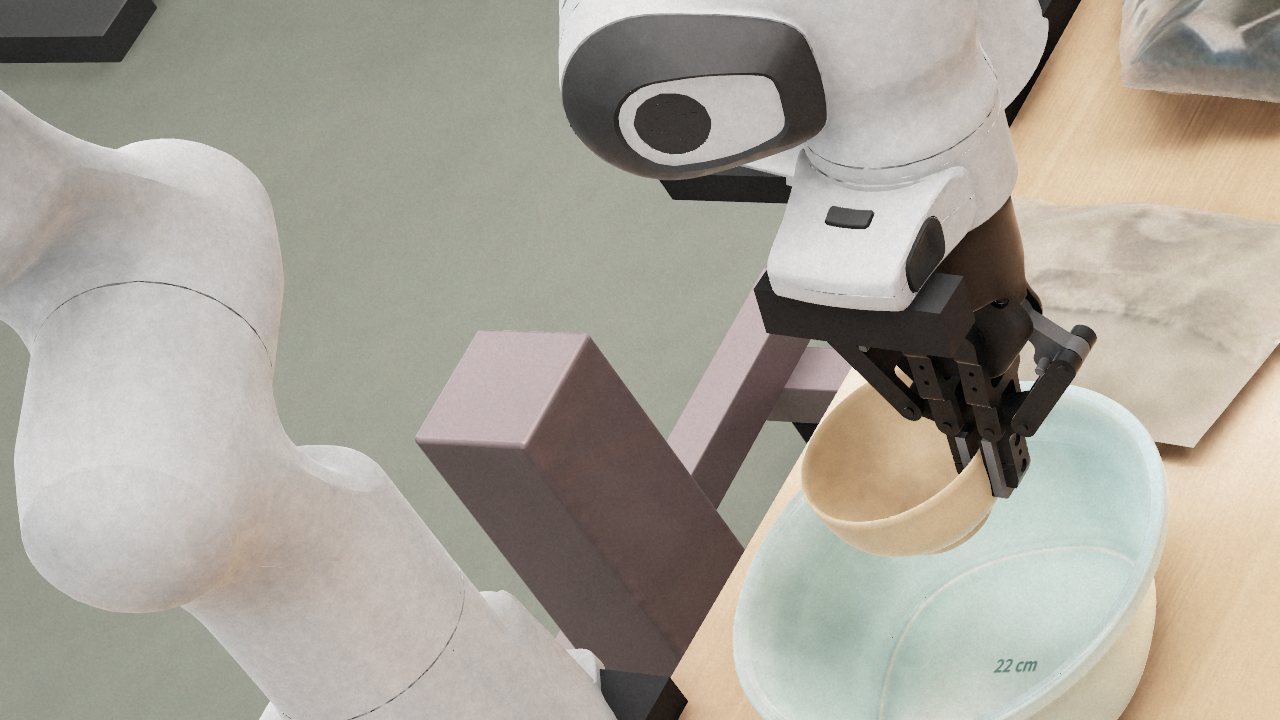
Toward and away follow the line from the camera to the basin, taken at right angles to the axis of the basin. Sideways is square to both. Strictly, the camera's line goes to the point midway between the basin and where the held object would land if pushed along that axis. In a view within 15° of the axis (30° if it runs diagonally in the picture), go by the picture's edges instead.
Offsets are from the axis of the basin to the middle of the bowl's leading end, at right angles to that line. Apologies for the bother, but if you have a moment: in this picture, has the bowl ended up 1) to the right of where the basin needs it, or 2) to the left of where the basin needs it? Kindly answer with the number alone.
1
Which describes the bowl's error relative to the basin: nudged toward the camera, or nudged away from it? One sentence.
It's nudged away from the camera.
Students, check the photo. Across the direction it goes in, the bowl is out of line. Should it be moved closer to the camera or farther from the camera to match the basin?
Closer
